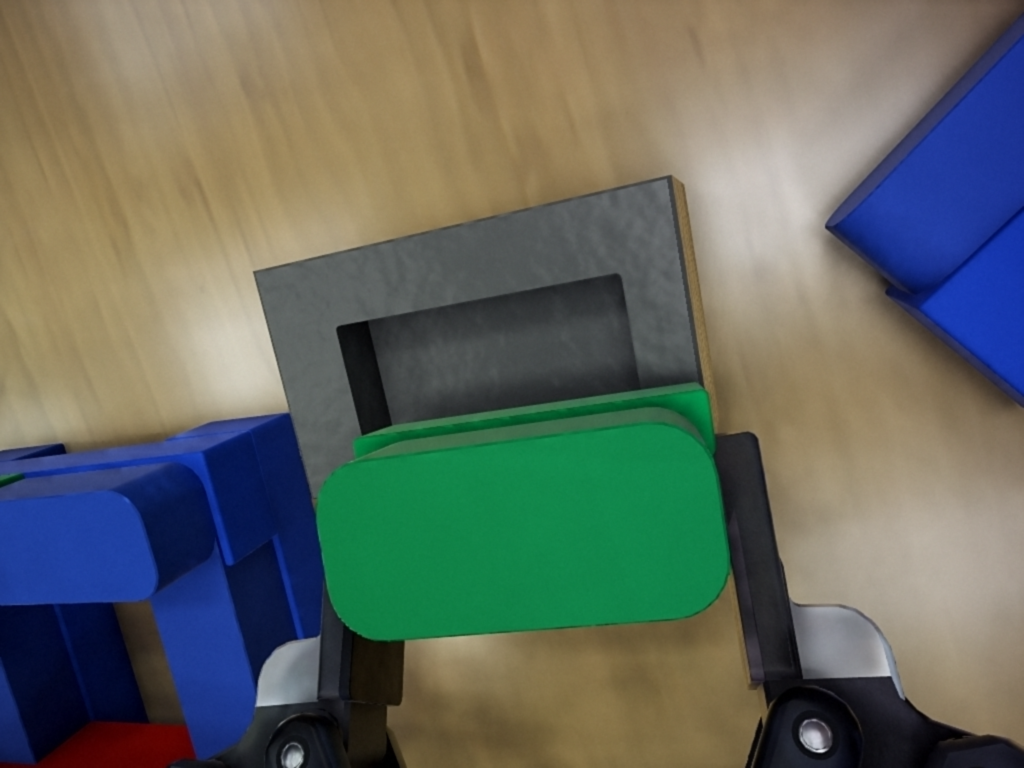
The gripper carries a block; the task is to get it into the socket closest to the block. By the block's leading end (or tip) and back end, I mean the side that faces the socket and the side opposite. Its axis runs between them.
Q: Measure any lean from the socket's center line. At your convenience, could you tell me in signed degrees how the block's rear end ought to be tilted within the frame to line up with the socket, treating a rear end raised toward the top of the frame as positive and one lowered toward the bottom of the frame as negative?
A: -9.5°
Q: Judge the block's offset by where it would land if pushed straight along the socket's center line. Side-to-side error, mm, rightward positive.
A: 17 mm
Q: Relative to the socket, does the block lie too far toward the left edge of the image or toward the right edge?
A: It lies too far toward the right edge.
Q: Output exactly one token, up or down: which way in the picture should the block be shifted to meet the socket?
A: up
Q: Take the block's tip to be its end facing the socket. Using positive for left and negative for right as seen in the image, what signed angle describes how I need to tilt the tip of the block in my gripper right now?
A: -5.6°
